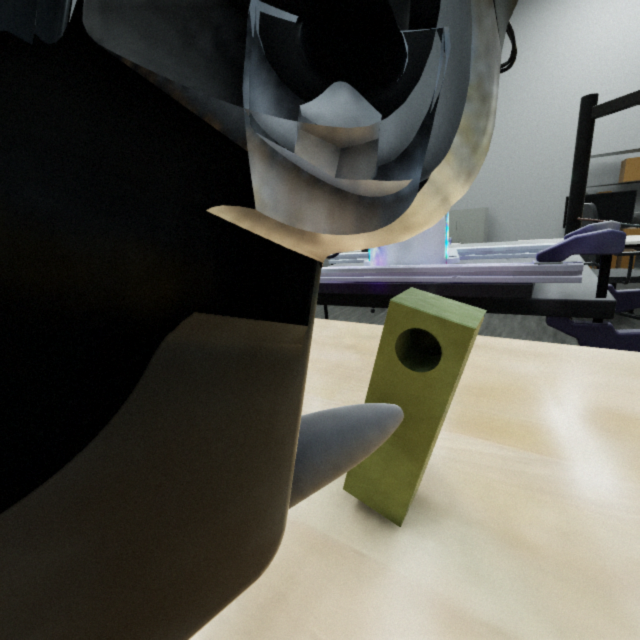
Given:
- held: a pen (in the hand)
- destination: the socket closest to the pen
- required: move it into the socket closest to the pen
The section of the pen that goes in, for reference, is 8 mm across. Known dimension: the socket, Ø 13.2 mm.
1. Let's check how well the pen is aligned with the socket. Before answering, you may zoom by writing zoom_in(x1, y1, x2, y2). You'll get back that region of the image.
zoom_in(280, 270, 530, 520)
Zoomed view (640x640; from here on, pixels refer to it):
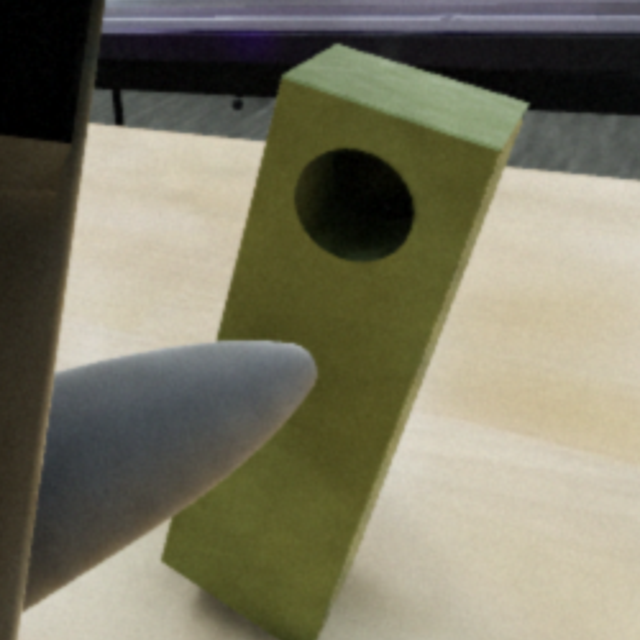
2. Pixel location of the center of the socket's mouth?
[351, 206]
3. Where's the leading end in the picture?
[295, 368]
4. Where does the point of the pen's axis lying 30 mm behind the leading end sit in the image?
[128, 444]
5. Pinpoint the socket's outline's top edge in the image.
[357, 149]
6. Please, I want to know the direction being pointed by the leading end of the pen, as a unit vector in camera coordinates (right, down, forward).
[0.53, 0.08, 0.84]
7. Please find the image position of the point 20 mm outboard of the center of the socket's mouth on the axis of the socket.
[283, 280]
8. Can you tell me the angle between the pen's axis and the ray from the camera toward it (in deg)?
22°
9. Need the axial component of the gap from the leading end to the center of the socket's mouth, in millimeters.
22 mm
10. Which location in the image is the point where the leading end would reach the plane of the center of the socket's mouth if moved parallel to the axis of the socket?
[367, 271]
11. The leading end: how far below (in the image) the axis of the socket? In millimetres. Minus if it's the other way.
7
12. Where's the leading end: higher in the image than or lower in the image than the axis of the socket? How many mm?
lower, 7 mm
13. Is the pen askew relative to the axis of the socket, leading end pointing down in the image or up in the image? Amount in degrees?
down, 20°
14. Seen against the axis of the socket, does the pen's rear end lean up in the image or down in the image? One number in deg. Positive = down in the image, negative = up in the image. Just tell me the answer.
-20
